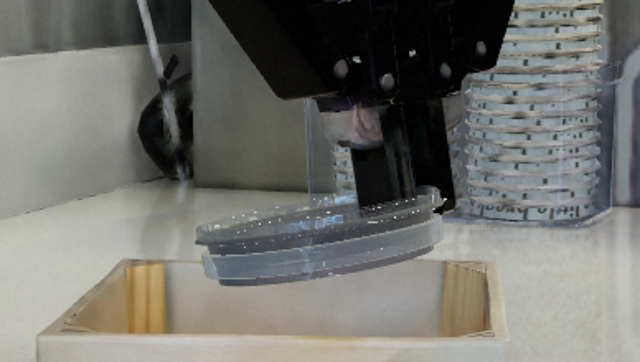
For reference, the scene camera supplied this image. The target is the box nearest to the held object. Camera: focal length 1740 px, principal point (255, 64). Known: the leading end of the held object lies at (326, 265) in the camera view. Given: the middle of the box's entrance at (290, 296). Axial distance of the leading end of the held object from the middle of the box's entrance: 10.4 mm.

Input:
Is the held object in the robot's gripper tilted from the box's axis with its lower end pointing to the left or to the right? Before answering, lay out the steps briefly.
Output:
Lower end at (326, 265)
10 mm back along its center line: (320, 233)
If it were straight, that would be at (325, 233)
The difference has a component of 5.0 px to the left
At about 3.2 px/mm, that's 5.0 / 3.2 = 1.6 mm
Its rear end leans asin(1.6 / 10) = 9° that way, so its lower end points to the right
Answer: right
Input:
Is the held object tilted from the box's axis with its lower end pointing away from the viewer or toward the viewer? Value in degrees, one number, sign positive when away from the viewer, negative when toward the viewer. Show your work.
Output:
If it were straight, the held object would be seen about 80° from end-on
It's seen about 84° from end-on
Its rear end leans 84 - 80 = 4° away from the viewer, so its lower end points toward the viewer
Answer: -4
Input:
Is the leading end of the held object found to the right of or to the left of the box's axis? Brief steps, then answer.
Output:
Lower end at (326, 265), box at (290, 296)
Gap along the axis ≈ 10.4 mm
Pushed straight in, it lands at (326, 298)
Its miss has a component of 35.5 px to the right
Scale that way ≈ 3.19 px/mm
Offset = 35.5 / 3.19 = 11.1 mm
Answer: right
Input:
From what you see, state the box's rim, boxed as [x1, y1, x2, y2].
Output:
[51, 261, 493, 342]
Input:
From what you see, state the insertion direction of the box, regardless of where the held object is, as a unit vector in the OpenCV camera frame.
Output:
[0.01, 1.00, 0.06]
